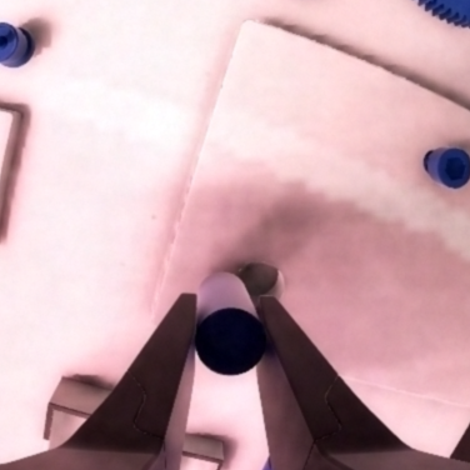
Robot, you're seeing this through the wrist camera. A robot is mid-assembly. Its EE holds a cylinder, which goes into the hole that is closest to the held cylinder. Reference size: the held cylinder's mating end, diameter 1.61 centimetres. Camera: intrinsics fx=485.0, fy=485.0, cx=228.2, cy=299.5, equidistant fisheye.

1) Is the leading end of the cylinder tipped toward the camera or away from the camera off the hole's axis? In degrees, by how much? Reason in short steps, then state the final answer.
If it were straight, the cylinder would be seen about 20° from end-on
It's seen about 12° from end-on
Its rear end leans 20 - 12 = 8° toward the camera, so its leading end points away from the camera
So: away, 8 degrees

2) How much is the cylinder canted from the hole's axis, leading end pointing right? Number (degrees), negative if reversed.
-2

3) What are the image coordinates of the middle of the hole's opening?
[258, 286]

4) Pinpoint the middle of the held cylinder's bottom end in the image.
[222, 296]

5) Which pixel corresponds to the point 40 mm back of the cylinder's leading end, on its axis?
[227, 330]

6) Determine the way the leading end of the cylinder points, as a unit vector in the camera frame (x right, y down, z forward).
[-0.05, -0.21, 0.98]

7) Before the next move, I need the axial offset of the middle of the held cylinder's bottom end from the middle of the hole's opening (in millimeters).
4.8 mm

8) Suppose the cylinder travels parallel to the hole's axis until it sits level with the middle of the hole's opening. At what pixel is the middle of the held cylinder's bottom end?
[221, 291]
